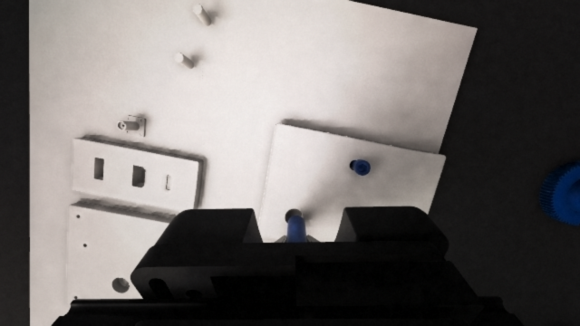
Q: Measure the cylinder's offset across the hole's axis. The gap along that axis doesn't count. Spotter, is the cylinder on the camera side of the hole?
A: No
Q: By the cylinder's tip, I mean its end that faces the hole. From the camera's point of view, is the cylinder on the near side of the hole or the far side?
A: The far side.
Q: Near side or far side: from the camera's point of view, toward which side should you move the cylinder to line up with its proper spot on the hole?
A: Near side
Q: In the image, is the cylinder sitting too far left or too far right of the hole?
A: Right
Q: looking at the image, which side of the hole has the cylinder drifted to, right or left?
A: right
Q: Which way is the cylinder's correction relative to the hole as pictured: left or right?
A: Left
